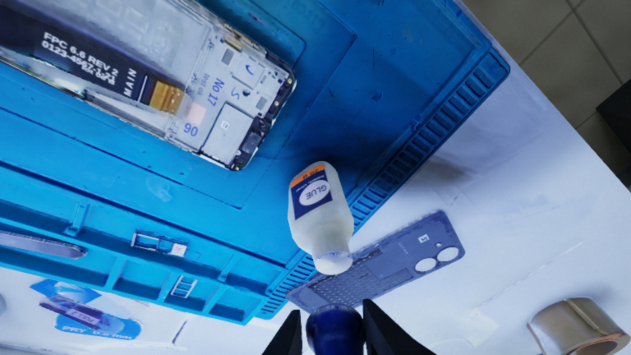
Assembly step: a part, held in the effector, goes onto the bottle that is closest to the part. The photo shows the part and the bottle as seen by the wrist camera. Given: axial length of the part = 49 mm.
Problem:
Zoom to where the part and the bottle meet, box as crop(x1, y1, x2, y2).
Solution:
crop(240, 185, 410, 355)
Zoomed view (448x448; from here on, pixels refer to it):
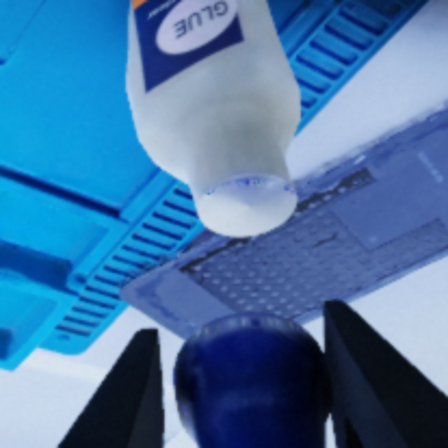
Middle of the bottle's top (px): x=247, y=207
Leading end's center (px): x=249, y=369
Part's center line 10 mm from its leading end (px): x=259, y=429
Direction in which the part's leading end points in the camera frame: [-0.06, -0.25, 0.97]
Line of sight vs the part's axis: 45°
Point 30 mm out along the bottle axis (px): x=281, y=382
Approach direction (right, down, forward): [-0.10, -0.53, 0.84]
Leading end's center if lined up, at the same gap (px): x=274, y=347
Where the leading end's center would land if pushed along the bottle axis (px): x=226, y=228

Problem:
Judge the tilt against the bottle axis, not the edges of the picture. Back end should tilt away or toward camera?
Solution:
away

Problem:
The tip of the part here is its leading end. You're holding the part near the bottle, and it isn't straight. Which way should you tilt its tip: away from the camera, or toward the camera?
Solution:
toward

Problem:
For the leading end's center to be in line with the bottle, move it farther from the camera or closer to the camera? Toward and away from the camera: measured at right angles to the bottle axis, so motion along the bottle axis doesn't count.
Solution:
Closer
